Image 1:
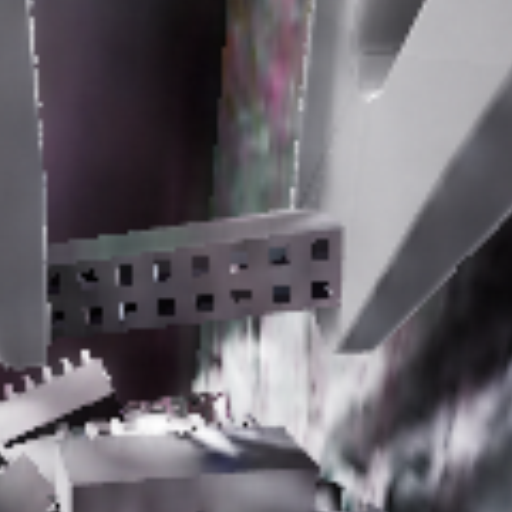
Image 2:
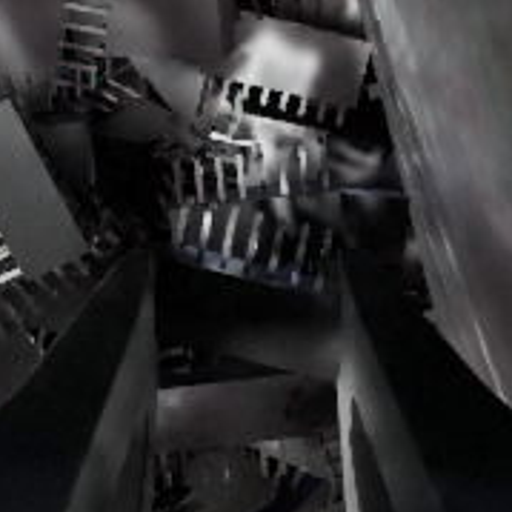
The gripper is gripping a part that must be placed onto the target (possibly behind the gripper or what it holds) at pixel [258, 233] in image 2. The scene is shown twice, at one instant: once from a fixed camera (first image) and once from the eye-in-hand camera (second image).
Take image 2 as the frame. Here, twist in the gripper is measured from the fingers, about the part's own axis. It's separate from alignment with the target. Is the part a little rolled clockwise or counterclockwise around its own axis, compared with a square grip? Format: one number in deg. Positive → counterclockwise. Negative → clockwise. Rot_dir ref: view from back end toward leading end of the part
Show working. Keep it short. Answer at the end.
Across its leading end, its midline runs from x=167, y=254 to x=352, y=300
Square in the fingers, that would run from x=165, y=273 to x=354, y=280
So it's rolled about 12° clockwise
=> -12

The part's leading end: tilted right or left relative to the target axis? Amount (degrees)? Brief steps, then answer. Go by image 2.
Leading end at x=258, y=277
10 mm back along its center line: x=247, y=314
If it were straight, that would be at x=263, y=319
The difference has a component of 14.9 px left
At about 10.14 px/mm, that's 14.9 / 10.14 = 1.5 mm
Its back end leans asin(1.5 / 10) = 9° that way, so its leading end points right
=> Right, 9°

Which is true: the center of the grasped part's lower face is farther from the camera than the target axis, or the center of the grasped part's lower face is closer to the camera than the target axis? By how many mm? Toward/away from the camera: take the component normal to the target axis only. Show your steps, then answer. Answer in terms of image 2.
Image 2: leading end at x=258, y=277, target at x=258, y=233
Image 1: leading end at x=189, y=297, target at x=183, y=452
Let g be the gap along the axis, d the offset away from image 2's camera, and s the offset to the right in image 2
s ≈ -0.5 mm
In image 2 it looks 4.5 mm out along the axis: 0.36 g + 0.93 d = 4.5
In image 1 it looks 11.7 mm out along the axis: 0.9 g - 0.41 d + 0.13 s = 11.7
Solving: g = 13.0 mm, d = -0.2 mm
=> Closer, 0.2 mm

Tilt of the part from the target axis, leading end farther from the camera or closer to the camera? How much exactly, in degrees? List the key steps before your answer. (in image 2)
Leading end at x=258, y=277
10 mm back along its center line: x=247, y=314
If it were straight, that would be at x=263, y=319
The difference has a component of 6.0 px closer to the camera
At about 9.64 px/mm, that's 6.0 / 9.64 = 0.6 mm
Its back end leans asin(0.6 / 10) = 3° that way, so its leading end points farther from the camera
=> Farther, 3°

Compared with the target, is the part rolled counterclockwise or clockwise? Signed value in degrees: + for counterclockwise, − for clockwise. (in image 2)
-18

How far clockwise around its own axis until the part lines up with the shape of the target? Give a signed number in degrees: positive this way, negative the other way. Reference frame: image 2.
-18
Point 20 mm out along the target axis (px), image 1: x=204, y=197
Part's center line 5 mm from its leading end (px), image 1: x=183, y=228
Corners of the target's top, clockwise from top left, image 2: x=168, y=209, x=339, y=189, x=346, y=258, x=176, y=278
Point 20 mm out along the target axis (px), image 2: x=266, y=307
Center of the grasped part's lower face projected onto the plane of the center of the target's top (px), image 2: x=254, y=232
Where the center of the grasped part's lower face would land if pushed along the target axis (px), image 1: x=177, y=452

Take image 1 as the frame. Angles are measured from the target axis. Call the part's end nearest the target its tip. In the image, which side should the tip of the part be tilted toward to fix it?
Left
